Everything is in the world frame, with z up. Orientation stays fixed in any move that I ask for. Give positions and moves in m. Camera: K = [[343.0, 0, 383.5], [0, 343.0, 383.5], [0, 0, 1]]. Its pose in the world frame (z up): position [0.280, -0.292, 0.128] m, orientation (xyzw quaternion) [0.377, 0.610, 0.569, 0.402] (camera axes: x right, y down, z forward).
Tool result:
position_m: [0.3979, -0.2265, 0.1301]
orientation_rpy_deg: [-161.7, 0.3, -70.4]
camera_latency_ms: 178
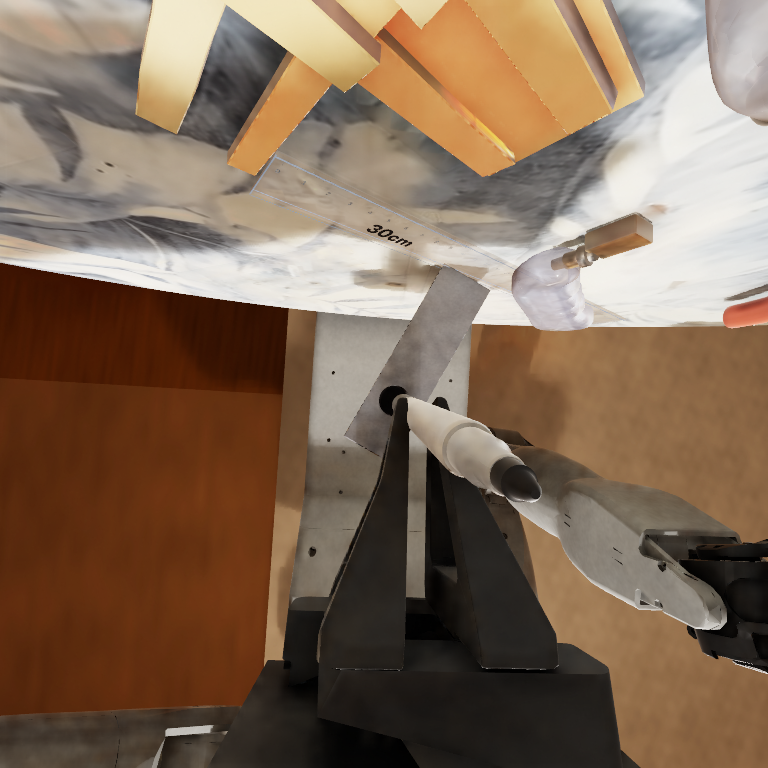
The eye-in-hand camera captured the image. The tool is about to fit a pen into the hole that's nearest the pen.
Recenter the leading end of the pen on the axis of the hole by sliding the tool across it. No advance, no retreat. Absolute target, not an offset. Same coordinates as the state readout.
[0.3993, -0.2302, 0.1283]
